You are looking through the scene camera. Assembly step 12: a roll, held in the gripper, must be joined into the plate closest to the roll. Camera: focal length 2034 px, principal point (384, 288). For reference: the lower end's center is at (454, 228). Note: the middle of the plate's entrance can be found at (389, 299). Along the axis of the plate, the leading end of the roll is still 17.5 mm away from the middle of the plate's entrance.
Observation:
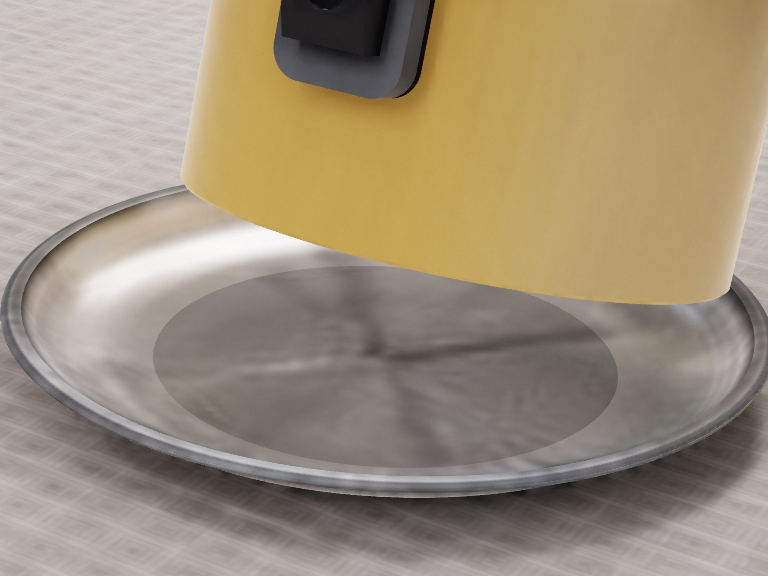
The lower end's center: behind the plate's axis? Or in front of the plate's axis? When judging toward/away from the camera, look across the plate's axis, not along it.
in front
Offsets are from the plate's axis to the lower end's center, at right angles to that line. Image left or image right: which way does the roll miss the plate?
Image right
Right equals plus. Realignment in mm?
-10.8 mm
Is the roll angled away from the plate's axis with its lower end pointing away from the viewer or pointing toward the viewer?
toward
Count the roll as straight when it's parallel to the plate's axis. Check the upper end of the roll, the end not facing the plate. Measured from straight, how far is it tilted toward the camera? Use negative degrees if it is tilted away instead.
-12°
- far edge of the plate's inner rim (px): (400, 174)
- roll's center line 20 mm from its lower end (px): (477, 116)
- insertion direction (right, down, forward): [-0.05, 0.92, 0.40]
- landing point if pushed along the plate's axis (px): (448, 319)
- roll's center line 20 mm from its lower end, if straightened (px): (461, 119)
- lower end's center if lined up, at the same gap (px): (394, 209)
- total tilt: 15 deg
